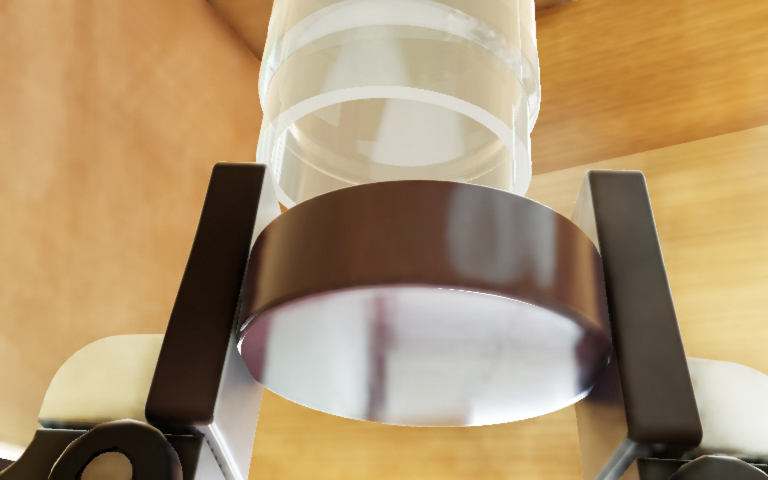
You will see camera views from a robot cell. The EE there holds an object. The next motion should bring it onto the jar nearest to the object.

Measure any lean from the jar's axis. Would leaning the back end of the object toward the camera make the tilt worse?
Yes

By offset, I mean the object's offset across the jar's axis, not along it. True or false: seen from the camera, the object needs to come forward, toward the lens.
False

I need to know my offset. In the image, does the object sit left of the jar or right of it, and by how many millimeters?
Right of it, 4.7 mm

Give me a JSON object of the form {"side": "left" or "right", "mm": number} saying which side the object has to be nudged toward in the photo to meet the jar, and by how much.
{"side": "left", "mm": 4.7}

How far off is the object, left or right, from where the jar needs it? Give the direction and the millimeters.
4.7 mm right
